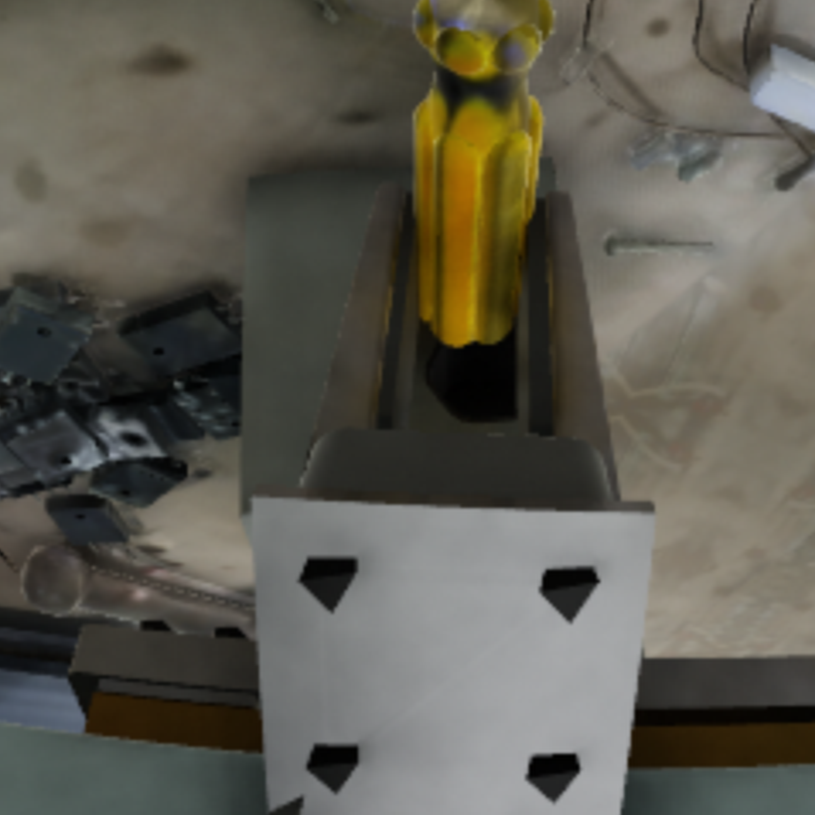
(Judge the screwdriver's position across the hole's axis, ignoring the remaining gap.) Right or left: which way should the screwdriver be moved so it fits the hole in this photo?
right

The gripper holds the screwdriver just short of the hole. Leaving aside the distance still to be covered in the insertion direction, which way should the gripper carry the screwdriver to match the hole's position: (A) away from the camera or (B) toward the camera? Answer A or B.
B
